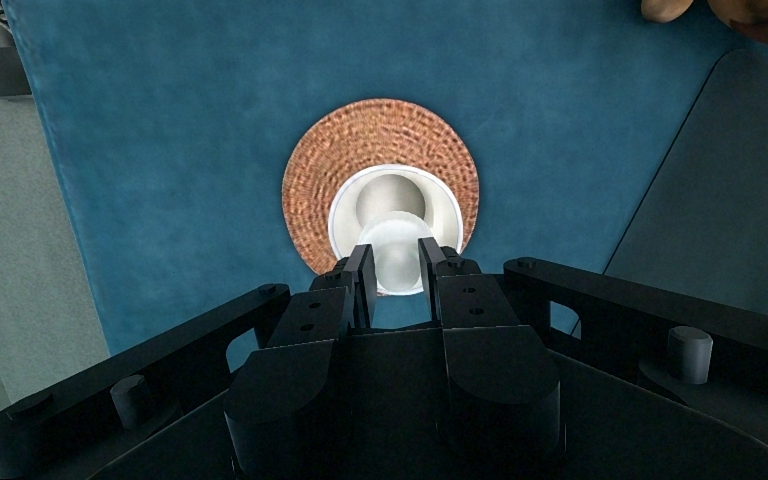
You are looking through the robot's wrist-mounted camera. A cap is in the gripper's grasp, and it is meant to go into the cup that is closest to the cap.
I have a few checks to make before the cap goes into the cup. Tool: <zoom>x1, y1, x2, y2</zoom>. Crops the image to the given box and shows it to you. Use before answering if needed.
<zoom>280, 100, 510, 330</zoom>
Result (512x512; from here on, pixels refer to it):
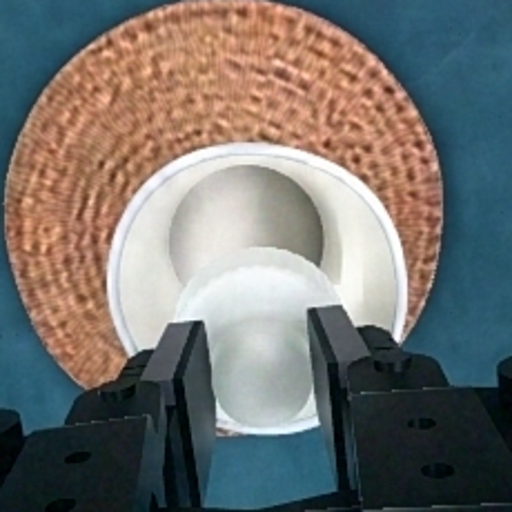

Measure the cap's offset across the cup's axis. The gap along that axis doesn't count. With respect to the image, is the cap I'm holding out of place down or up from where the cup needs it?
down

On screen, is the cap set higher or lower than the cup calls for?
lower

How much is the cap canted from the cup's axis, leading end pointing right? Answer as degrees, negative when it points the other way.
2

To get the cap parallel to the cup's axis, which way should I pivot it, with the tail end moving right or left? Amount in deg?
Right, 2°

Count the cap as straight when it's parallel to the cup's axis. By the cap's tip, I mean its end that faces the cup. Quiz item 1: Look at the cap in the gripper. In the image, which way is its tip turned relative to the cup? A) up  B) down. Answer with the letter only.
A

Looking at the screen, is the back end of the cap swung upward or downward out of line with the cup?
downward
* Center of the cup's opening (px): (257, 296)
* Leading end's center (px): (259, 328)
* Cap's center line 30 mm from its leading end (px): (262, 390)
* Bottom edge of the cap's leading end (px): (258, 403)
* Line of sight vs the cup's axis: 14°
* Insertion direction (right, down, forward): [-0.03, -0.25, 0.97]
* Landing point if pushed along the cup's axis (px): (256, 315)
